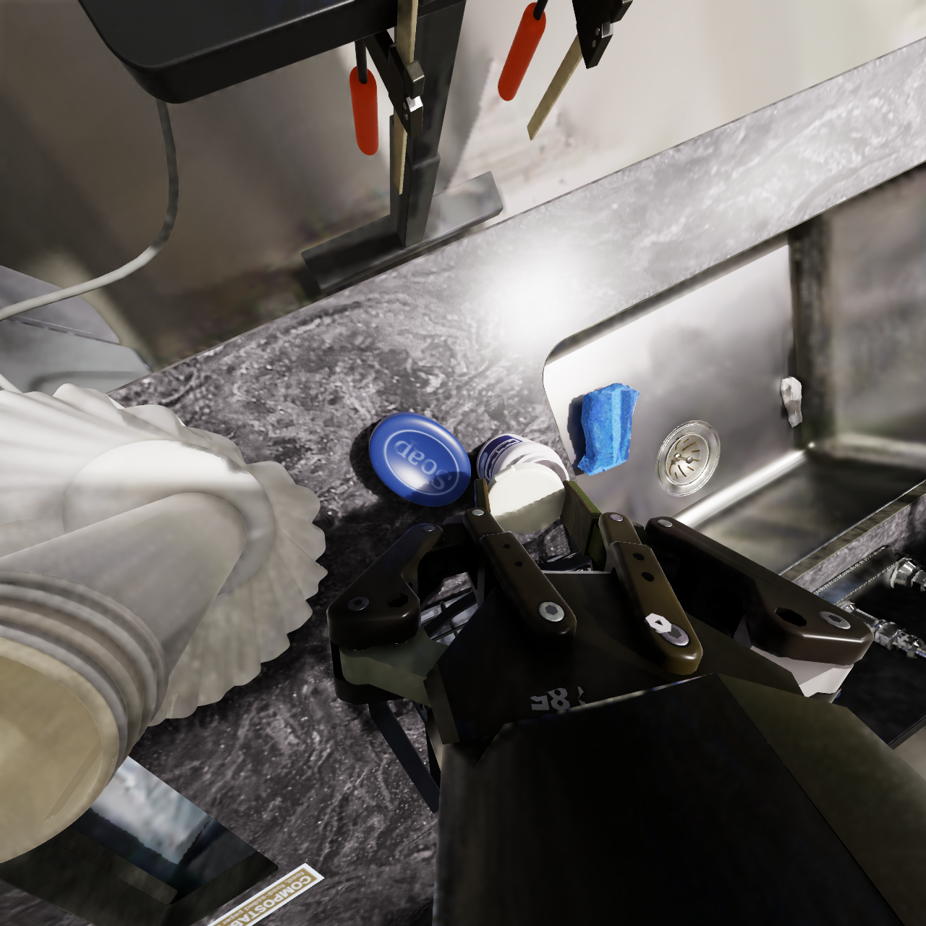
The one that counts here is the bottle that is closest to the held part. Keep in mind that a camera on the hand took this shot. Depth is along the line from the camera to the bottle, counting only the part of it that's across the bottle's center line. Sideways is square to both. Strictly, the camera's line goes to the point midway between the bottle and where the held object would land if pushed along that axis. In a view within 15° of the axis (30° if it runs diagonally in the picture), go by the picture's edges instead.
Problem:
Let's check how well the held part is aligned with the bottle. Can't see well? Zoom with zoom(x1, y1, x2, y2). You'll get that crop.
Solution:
zoom(430, 360, 630, 560)
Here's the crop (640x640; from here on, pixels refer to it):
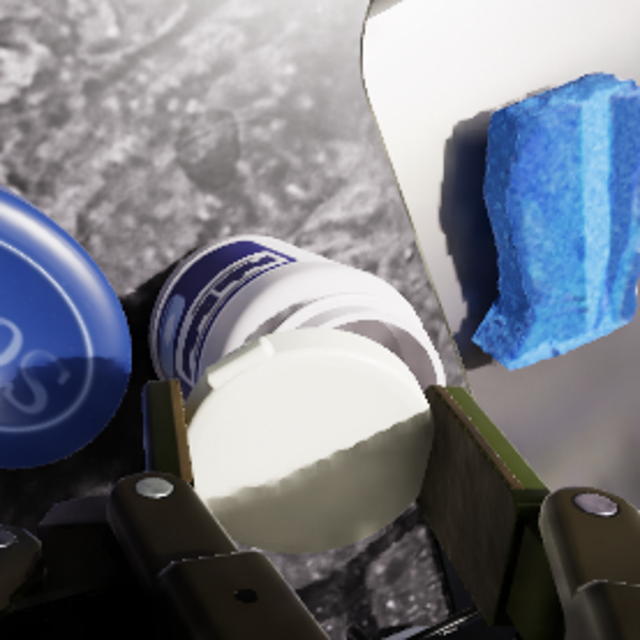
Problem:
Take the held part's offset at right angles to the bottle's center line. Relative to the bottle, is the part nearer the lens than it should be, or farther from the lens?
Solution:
Nearer
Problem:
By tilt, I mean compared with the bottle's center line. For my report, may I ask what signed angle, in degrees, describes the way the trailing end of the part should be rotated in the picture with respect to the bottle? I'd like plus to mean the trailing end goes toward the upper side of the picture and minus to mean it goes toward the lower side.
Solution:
+22°
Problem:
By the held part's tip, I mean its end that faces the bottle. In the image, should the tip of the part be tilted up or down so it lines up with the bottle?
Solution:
down
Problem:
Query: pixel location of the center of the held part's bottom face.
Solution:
x=300, y=433
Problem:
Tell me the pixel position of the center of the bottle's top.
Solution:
x=358, y=407
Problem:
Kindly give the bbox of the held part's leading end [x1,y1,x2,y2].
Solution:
[177, 326, 424, 526]
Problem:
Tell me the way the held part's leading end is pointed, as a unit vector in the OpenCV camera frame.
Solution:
[0.01, -0.51, 0.86]
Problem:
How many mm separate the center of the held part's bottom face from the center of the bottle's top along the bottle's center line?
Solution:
11.3 mm
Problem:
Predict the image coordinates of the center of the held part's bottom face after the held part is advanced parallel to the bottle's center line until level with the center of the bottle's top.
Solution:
x=274, y=412
